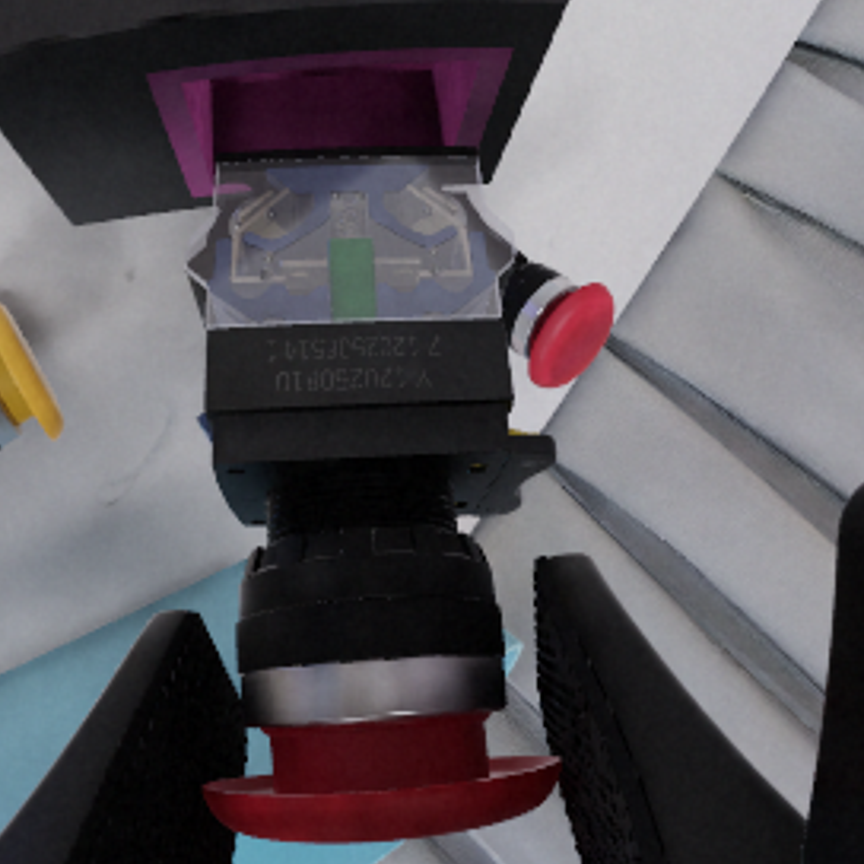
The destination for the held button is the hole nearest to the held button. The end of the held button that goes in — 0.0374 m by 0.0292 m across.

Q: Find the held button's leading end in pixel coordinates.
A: (346, 217)
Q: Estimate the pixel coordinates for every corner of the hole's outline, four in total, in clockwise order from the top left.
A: (180, 83), (480, 61), (448, 166), (213, 186)
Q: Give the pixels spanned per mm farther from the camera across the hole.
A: 3.5
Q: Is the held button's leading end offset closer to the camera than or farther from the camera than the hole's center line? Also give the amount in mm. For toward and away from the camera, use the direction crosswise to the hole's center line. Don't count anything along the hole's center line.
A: 0.7 mm closer
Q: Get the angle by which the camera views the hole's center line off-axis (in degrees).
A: 59
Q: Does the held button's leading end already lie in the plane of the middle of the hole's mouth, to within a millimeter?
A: no
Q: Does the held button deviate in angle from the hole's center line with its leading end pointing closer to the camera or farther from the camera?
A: farther
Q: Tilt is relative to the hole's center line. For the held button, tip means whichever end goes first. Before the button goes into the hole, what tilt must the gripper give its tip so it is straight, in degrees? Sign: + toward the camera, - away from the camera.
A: +13°
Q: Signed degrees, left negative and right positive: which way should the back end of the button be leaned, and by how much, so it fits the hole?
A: +3°
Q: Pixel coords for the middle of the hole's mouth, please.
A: (331, 126)
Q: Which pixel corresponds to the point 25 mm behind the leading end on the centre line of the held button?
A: (353, 382)
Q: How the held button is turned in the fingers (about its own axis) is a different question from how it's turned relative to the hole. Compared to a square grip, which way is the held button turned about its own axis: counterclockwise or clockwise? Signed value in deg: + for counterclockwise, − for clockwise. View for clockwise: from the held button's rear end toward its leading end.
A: -11
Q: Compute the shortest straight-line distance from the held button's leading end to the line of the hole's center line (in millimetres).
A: 1.1
